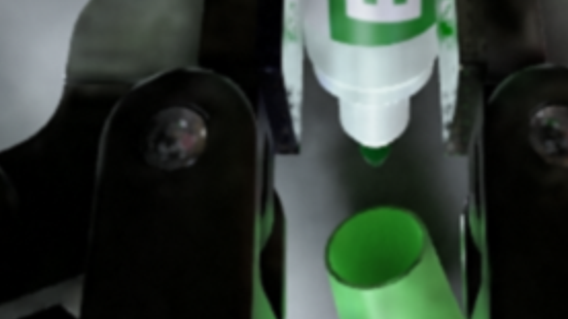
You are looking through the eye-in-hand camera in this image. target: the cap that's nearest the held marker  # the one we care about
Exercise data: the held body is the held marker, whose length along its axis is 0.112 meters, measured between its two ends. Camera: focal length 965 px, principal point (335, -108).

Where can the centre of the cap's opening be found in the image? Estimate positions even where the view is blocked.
(375, 245)
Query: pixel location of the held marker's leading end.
(375, 162)
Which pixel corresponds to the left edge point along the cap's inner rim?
(329, 261)
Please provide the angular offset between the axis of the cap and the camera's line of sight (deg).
45 degrees
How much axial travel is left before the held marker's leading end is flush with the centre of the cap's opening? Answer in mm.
12.3 mm
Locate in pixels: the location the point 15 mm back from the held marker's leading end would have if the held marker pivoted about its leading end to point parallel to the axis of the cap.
(348, 78)
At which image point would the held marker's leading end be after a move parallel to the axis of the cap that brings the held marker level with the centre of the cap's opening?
(395, 225)
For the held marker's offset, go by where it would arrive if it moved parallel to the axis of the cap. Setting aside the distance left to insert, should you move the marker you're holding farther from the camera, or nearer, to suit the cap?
Nearer
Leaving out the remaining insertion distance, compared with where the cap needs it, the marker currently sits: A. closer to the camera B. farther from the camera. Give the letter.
B
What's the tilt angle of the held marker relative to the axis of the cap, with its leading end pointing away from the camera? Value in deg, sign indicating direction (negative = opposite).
10
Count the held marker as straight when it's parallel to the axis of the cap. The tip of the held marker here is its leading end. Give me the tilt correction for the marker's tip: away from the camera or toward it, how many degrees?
Toward the camera, 10°
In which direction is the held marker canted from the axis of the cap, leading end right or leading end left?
left
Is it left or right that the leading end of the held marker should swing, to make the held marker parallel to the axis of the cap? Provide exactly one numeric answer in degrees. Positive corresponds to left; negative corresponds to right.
-11
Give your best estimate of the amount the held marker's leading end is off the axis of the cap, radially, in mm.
4.3 mm
